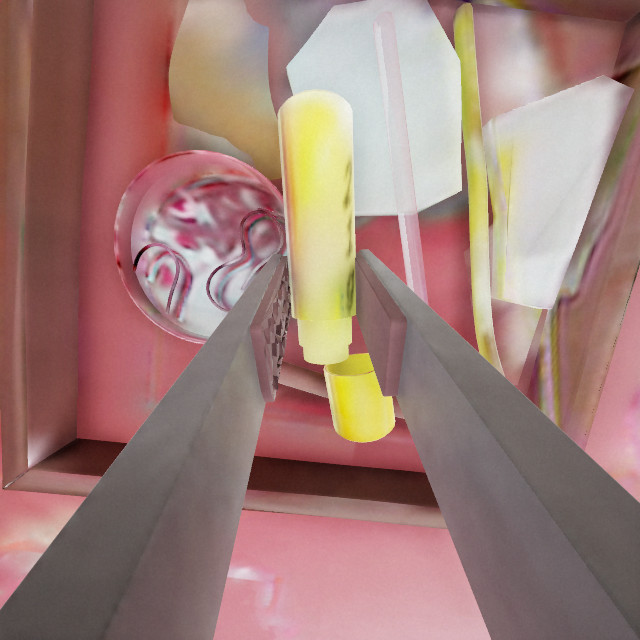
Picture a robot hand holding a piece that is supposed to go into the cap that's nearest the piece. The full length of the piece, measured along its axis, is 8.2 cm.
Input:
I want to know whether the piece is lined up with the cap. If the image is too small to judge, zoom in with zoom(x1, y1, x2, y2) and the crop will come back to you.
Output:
zoom(150, 140, 450, 440)
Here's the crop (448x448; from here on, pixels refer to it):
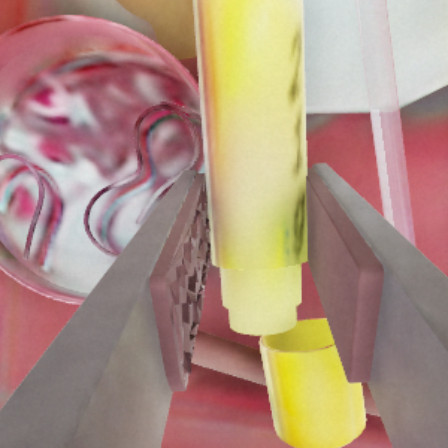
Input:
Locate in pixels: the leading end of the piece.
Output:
[263, 323]
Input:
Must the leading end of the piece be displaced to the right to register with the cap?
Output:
Yes
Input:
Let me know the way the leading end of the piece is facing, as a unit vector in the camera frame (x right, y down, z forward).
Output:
[0.05, 0.98, 0.19]
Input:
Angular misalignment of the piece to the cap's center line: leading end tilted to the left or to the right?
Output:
Left
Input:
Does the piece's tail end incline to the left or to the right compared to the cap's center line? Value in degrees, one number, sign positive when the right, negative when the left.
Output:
+7
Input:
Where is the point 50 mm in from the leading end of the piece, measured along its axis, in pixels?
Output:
[253, 118]
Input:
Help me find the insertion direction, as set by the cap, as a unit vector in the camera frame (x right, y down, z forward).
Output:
[0.17, 0.97, 0.17]
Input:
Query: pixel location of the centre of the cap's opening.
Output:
[305, 334]
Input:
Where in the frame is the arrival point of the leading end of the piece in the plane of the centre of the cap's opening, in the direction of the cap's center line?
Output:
[266, 339]
